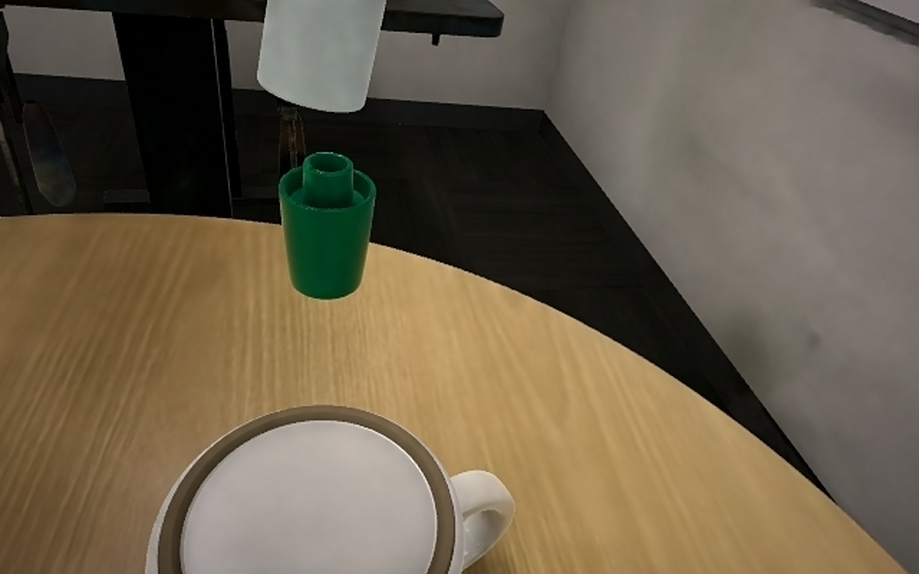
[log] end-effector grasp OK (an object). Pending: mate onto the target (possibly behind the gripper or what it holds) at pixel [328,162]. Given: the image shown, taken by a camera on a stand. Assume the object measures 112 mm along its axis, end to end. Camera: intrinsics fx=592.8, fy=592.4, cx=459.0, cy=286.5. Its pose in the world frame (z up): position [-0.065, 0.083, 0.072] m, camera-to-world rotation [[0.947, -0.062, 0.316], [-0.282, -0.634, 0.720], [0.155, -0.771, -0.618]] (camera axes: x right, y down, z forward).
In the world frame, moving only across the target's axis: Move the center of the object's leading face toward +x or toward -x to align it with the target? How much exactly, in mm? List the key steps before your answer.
Move to the right ≈ 3.1 mm, along [0.99, -0.12, 0.00]
Move away from the viewer ≈ 1.8 mm, along [0.12, 0.99, 0.00]
x: 3.1 × 0.99 + 1.8 × 0.12 = 3.3 mm
Final answer: +x, 3.3 mm
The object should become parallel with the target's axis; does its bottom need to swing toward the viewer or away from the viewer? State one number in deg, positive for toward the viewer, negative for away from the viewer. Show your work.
Bottom at (311, 92)
10 mm back along its center line: (322, 33)
If it were straight, that would be at (311, 32)
The difference has a component of 1.8 px away from the viewer
At about 1.93 px/mm, that's 1.8 / 1.93 = 0.9 mm
Its top leans asin(0.9 / 10) = 5° that way, so its bottom points toward the viewer
Final answer: -5
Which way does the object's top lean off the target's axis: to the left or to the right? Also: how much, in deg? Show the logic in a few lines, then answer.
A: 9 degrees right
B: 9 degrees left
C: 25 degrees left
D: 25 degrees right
Bottom at (311, 92)
10 mm back along its center line: (322, 33)
If it were straight, that would be at (311, 32)
The difference has a component of 10.2 px to the right
At about 6.33 px/mm, that's 10.2 / 6.33 = 1.6 mm
Its top leans asin(1.6 / 10) = 9° that way, so its bottom points to the left
Final answer: A
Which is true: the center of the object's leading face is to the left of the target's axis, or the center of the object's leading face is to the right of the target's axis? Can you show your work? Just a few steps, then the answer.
Bottom at (311, 92), target at (328, 162)
Gap along the axis ≈ 14.1 mm
Pushed straight on, it lands at (311, 166)
Its miss has a component of 16.9 px to the left
Scale that way ≈ 5.44 px/mm
Offset = 16.9 / 5.44 = 3.1 mm
Final answer: Left
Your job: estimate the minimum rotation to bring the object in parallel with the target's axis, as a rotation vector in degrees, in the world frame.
[4, -10, 0]
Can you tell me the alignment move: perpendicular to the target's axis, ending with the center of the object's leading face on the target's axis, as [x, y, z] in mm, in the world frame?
[3.3, 1.4, 0.0]
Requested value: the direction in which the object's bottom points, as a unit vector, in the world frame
[-0.17, -0.07, -0.98]
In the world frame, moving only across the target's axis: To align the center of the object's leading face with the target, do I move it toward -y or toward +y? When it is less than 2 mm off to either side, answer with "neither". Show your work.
Move to the right ≈ 3.1 mm, along [0.99, -0.12, 0.00]
Move away from the viewer ≈ 1.8 mm, along [0.12, 0.99, 0.00]
y: 3.1 × -0.12 + 1.8 × 0.99 = 1.4 mm
Final answer: neither
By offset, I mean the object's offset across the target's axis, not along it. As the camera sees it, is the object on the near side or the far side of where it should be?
the near side
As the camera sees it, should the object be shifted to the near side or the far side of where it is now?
the far side
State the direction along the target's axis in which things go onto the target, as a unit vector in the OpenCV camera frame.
[-0.16, 0.77, 0.62]
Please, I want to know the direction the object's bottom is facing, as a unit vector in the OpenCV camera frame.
[-0.29, 0.82, 0.50]
